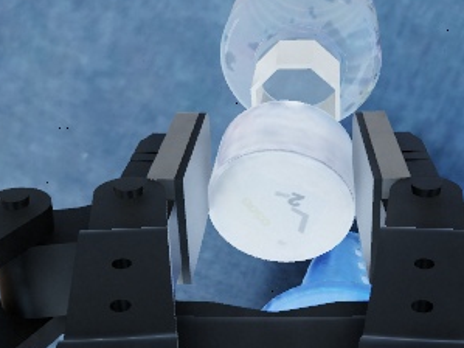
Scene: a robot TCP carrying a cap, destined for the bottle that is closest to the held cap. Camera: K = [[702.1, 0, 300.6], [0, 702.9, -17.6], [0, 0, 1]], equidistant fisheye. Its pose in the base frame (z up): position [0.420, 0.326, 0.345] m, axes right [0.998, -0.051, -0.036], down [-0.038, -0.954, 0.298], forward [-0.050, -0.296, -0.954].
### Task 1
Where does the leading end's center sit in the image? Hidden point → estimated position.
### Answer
(287, 155)
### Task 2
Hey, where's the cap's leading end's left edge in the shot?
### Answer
(220, 147)
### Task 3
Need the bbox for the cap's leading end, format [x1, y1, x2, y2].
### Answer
[221, 98, 355, 206]
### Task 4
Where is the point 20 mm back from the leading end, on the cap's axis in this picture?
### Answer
(280, 207)
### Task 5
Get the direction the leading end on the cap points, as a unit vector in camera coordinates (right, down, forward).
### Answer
[0.06, -0.37, 0.93]
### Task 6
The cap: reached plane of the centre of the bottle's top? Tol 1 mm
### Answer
no
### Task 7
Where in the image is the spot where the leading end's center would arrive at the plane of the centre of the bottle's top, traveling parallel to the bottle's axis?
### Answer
(293, 94)
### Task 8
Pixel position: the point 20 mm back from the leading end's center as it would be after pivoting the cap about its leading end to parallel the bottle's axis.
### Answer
(282, 202)
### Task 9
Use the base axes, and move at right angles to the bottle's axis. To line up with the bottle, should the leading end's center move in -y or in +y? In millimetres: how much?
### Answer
-y, 3.4 mm
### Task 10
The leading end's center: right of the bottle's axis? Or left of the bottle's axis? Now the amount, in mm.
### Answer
left, 0.7 mm
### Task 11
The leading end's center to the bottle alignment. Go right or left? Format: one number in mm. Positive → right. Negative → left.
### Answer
+0.7
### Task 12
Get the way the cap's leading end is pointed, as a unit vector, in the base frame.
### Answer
[0.03, 0.07, -1.00]
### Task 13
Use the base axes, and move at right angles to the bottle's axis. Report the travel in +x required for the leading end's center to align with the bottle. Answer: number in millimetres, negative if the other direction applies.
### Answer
+0.2
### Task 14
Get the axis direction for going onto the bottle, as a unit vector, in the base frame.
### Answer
[0.00, 0.00, -1.00]
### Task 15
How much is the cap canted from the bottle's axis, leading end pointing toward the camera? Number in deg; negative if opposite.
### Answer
+4
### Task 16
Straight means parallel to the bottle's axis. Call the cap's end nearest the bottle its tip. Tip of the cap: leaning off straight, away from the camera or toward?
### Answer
Toward
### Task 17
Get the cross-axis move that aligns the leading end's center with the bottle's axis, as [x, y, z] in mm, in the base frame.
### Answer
[0.2, -3.4, 0.0]
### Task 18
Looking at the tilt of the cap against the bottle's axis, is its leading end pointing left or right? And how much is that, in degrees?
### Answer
right, 1°
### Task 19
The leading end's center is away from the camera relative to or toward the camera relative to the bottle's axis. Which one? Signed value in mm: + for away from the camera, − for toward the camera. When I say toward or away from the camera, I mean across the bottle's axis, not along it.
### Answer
-3.4
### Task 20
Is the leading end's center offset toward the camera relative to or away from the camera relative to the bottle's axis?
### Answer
toward
